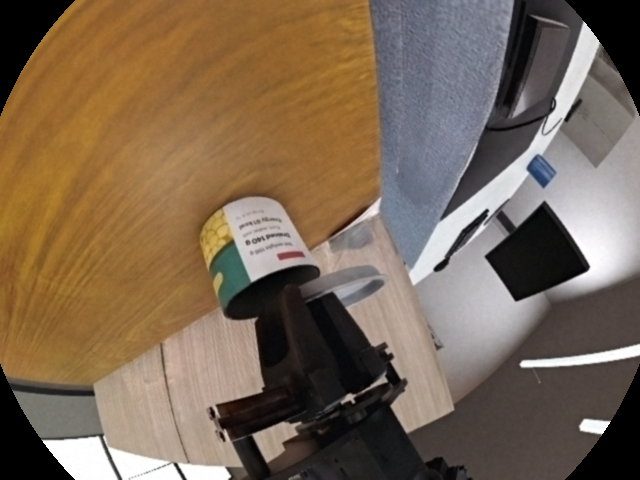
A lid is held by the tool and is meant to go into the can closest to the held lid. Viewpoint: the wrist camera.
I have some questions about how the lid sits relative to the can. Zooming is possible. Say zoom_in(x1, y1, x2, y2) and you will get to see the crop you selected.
zoom_in(180, 150, 450, 420)
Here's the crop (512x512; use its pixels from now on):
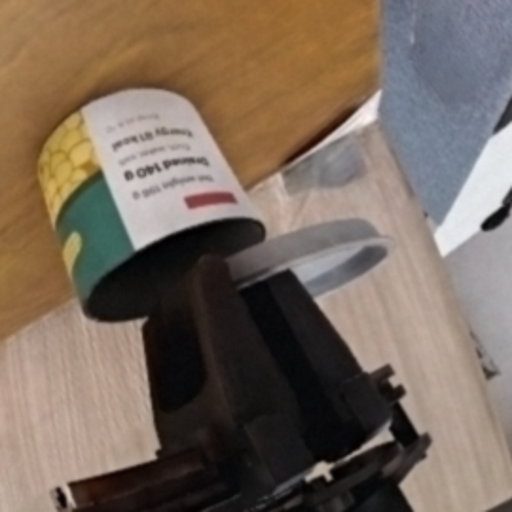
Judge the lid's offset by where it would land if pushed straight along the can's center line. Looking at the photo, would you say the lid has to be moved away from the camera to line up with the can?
Yes
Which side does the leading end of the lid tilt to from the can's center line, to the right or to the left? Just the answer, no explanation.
right
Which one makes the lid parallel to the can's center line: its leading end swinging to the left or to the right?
left
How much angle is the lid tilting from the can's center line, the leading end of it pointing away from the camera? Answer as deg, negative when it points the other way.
-1
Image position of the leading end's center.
(280, 266)
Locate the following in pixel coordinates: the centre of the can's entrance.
(177, 277)
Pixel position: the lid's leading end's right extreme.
(372, 232)
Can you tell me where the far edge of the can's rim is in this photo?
(197, 297)
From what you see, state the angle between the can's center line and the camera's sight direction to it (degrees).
71
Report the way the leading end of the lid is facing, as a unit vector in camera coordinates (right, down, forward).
[-0.33, -0.84, 0.43]
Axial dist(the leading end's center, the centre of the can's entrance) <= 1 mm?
no
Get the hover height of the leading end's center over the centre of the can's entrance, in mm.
15.2
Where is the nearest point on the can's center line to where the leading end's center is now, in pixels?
(198, 318)
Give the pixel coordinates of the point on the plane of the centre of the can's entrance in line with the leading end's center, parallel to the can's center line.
(256, 225)
